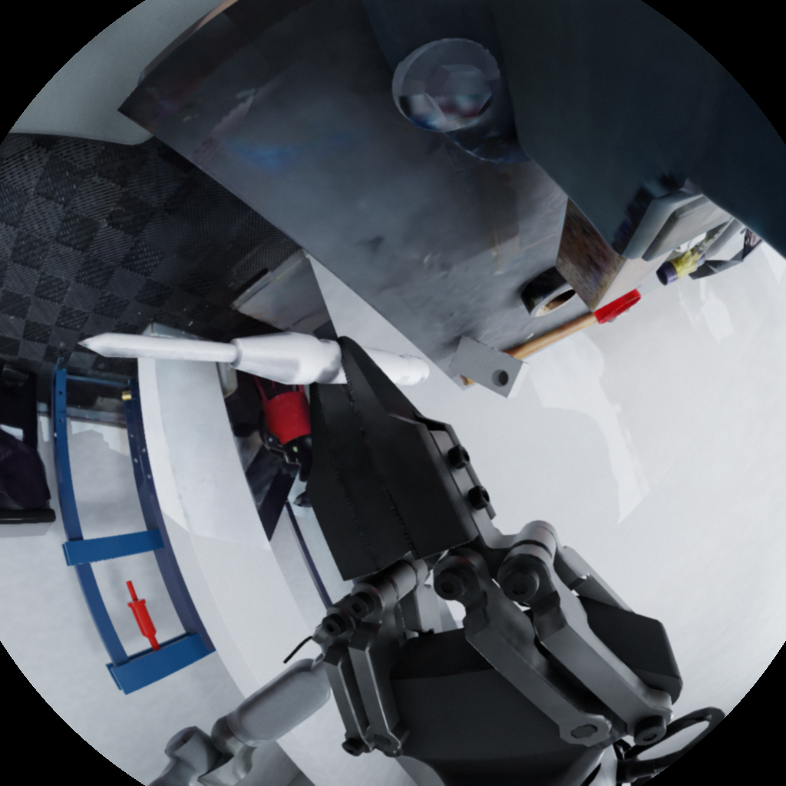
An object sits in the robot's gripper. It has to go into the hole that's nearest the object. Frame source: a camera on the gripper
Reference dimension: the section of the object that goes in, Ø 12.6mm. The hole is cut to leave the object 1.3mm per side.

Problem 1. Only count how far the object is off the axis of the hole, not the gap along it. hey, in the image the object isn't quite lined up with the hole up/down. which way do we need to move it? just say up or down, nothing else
down

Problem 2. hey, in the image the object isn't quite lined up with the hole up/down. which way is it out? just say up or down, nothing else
up

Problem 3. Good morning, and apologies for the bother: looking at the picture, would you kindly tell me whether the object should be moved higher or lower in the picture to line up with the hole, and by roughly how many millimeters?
Lower, by 2 mm

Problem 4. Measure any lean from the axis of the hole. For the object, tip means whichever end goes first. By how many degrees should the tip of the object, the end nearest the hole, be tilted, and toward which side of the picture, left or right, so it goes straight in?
6° to the right

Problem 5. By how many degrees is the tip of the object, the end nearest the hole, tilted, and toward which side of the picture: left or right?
6° to the left
